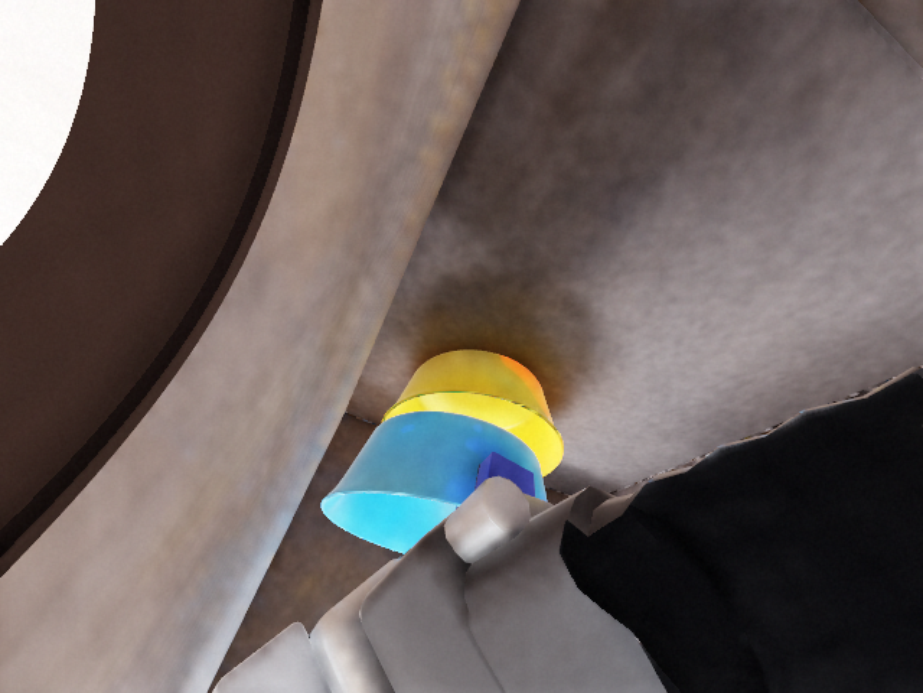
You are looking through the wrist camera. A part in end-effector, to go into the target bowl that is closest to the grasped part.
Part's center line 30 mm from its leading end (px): [444, 507]
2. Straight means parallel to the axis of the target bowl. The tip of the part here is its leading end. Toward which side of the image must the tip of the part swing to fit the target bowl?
Left
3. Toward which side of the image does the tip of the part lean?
Right
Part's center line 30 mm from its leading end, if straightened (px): [447, 506]
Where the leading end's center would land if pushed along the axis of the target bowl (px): [458, 432]
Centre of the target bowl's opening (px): [469, 447]
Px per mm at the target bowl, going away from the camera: 0.8
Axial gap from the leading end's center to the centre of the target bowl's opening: 13.9 mm
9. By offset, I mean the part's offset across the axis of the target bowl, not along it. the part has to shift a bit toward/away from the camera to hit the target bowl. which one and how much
away, 15.5 mm
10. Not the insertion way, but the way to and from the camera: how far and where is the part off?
15.5 mm too close to the camera
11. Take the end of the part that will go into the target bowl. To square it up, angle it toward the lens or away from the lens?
Away from the lens
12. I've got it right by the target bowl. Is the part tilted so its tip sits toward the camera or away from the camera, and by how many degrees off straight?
Tip toward the camera, 3°
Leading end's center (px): [455, 453]
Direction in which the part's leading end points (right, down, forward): [0.18, -0.71, 0.68]
